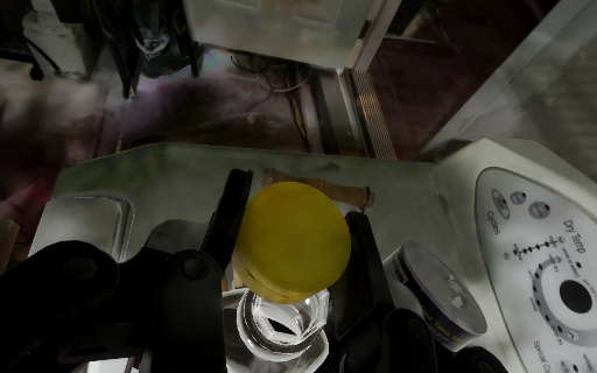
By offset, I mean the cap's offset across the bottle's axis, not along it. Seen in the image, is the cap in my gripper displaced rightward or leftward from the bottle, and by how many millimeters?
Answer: Leftward, 9.5 mm
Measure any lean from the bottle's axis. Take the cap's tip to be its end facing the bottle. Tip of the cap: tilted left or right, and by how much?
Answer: Left by 7.8°
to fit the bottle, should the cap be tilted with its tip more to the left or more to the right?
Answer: right
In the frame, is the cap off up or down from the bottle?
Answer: up
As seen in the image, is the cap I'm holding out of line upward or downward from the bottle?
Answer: upward
